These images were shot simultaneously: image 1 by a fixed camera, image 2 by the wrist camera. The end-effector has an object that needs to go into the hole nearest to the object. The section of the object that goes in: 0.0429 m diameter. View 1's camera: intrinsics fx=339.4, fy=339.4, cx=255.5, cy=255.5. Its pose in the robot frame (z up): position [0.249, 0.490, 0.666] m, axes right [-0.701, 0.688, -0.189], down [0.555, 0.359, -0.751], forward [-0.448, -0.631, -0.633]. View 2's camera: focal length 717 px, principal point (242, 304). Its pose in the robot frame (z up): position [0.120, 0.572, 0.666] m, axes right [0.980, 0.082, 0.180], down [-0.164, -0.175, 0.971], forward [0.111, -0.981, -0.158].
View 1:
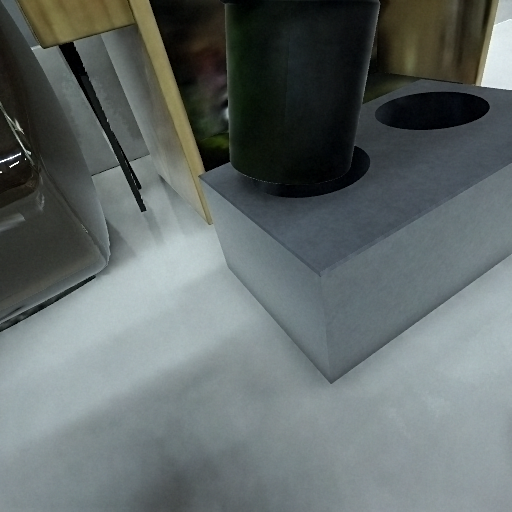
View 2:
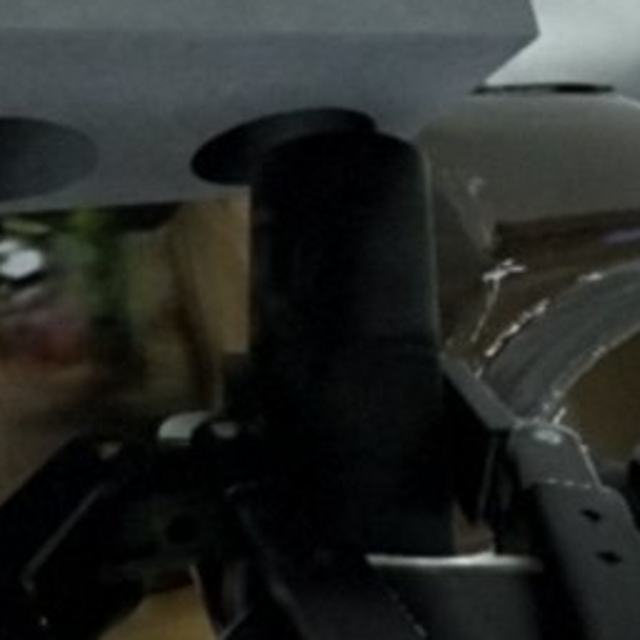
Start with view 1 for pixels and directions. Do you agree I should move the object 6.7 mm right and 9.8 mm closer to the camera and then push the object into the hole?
No. That move goes the wrong way. Tilt the object's back end 11° left and 5° closer to the camera, pivoting on its leading end. Move the object 6.7 mm right and 9.8 mm farther from the camera. Then slide it straight in.
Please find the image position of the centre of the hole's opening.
(308, 166)
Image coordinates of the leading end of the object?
(289, 160)
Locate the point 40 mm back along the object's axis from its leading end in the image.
(299, 26)
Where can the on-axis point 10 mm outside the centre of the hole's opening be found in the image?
(305, 141)
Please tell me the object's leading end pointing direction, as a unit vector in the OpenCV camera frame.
[-0.01, 0.81, 0.58]
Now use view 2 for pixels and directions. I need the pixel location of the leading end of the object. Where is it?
(337, 172)
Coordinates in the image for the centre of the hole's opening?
(283, 151)
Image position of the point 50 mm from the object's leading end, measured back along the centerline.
(343, 376)
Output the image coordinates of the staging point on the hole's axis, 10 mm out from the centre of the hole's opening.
(290, 189)
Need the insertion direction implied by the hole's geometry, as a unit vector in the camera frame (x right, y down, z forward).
[-0.18, -0.97, 0.16]
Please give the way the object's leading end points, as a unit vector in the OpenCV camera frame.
[0.01, -0.97, 0.26]
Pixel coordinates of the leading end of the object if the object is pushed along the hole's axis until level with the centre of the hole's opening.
(330, 141)
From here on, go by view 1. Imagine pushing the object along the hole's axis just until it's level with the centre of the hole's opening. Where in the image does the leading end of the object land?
(292, 180)
